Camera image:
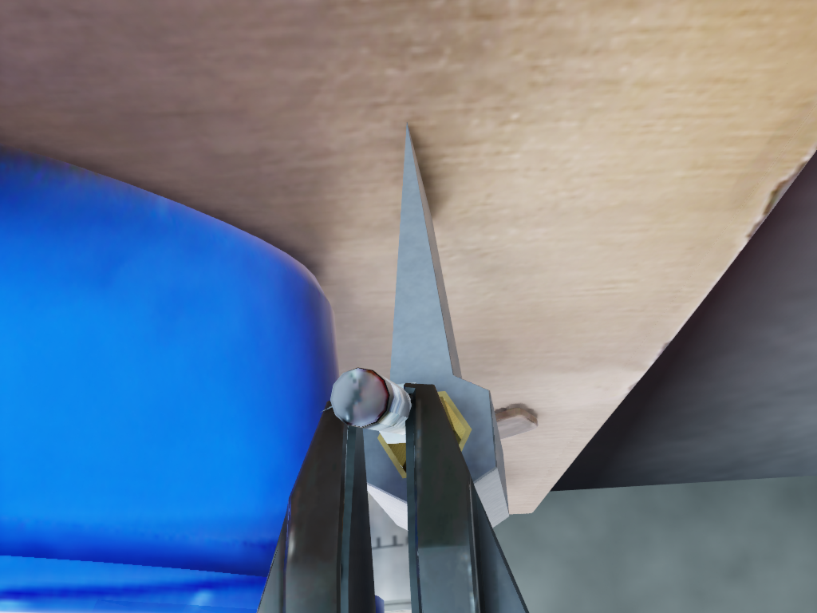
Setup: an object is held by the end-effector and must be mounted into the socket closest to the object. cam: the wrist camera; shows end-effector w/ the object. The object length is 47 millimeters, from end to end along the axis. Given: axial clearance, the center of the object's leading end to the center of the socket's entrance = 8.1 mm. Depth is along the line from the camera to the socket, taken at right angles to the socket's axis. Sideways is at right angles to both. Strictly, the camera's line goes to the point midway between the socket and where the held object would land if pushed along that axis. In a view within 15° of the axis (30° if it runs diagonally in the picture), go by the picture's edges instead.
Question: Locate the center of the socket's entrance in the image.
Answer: [424, 433]
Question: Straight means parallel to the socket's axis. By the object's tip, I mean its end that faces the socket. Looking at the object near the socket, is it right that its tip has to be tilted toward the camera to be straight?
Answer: Yes
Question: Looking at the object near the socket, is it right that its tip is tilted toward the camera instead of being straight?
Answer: No
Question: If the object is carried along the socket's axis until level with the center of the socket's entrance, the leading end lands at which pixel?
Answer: [411, 427]
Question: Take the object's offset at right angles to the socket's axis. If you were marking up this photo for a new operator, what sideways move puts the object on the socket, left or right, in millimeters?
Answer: Right, 1.7 mm
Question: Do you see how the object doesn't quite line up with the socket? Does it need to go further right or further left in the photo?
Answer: It needs to go further right.
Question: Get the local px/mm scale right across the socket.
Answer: 5.4
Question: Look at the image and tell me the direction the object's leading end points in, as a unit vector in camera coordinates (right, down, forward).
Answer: [0.11, 0.17, 0.98]
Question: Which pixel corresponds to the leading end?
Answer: [404, 413]
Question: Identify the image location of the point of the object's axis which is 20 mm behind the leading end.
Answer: [388, 408]
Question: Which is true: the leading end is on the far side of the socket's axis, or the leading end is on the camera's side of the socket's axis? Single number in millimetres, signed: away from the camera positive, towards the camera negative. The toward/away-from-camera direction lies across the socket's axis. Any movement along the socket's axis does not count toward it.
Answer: 2.3
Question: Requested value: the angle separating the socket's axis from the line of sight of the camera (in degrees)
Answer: 18.7°
